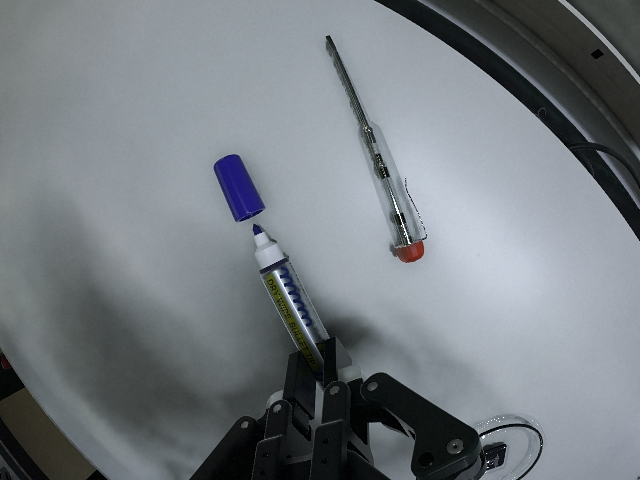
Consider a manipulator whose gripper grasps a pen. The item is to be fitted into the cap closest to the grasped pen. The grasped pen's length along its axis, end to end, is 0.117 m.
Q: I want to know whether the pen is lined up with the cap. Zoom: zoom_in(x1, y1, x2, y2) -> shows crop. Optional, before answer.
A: zoom_in(210, 190, 310, 290)
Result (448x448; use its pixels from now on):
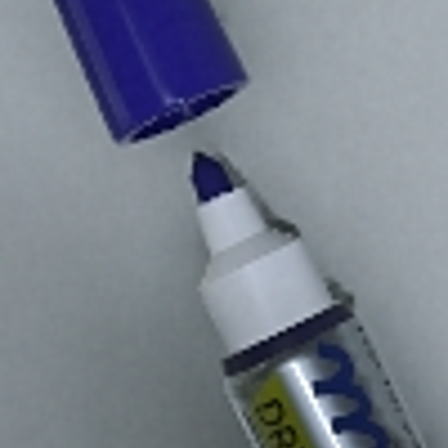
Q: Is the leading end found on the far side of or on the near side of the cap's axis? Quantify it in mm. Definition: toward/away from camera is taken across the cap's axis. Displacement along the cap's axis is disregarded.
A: Hard to tell from this view: somewhere between 10.0 mm to the near side and 8.0 mm to the far side. A closer look or another angle would help.
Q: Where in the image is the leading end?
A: [195, 148]
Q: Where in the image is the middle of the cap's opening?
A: [183, 114]
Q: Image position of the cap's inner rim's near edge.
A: [180, 106]
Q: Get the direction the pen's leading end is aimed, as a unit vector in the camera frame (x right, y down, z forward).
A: [-0.43, -0.90, -0.03]
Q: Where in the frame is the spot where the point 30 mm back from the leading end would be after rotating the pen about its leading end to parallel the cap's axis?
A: [300, 364]
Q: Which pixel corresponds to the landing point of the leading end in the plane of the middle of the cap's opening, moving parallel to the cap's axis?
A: [179, 114]
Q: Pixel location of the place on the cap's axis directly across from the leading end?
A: [199, 148]
